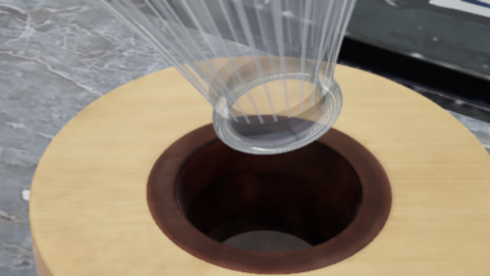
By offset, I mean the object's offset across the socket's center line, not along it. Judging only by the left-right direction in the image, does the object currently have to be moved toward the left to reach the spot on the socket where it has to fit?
Yes

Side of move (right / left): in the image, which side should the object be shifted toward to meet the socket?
Left

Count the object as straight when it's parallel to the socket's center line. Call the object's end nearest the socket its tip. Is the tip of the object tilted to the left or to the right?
The tip is tilted to the right.

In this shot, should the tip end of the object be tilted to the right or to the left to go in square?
It should be tilted to the left.

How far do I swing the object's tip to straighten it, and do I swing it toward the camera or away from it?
3°, toward the camera

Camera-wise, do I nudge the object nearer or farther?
nearer
